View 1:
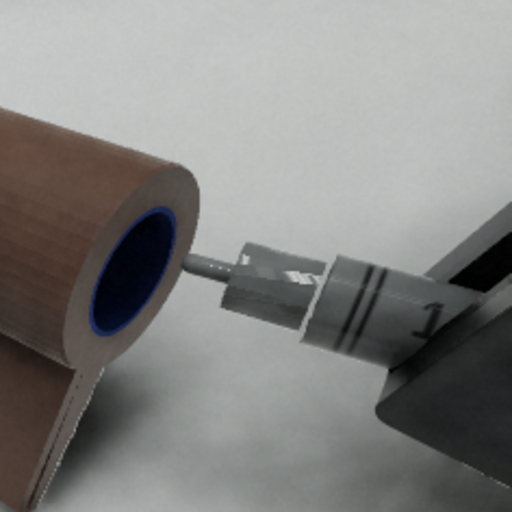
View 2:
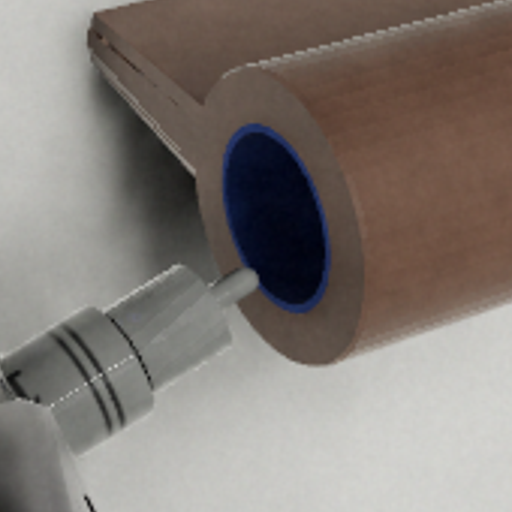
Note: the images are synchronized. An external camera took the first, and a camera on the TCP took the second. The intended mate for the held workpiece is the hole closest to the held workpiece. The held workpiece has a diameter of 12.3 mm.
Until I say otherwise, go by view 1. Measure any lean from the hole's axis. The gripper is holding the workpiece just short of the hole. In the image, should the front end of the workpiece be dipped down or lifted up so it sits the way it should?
up
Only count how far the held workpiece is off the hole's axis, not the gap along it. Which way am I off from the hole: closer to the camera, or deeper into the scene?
Deeper into the scene.
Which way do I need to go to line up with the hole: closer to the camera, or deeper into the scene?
Closer to the camera.
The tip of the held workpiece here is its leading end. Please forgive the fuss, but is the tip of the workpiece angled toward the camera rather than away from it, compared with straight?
Yes
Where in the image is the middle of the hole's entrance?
(133, 273)
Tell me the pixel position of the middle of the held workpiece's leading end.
(181, 260)
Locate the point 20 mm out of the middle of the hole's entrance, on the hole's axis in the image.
(280, 334)
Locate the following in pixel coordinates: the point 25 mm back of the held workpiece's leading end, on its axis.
(394, 320)
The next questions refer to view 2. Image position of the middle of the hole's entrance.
(273, 218)
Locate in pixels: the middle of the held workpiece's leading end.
(256, 273)
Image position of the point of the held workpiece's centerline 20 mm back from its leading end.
(90, 376)
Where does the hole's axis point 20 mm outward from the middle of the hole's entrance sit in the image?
(100, 270)
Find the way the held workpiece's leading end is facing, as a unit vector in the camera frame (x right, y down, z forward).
[0.83, -0.47, 0.30]
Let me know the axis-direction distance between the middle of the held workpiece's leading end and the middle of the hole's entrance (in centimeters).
0.39 cm
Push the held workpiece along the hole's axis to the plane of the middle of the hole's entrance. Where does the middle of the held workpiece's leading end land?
(289, 263)
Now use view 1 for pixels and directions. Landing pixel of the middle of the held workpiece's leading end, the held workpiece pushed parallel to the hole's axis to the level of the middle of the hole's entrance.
(154, 250)
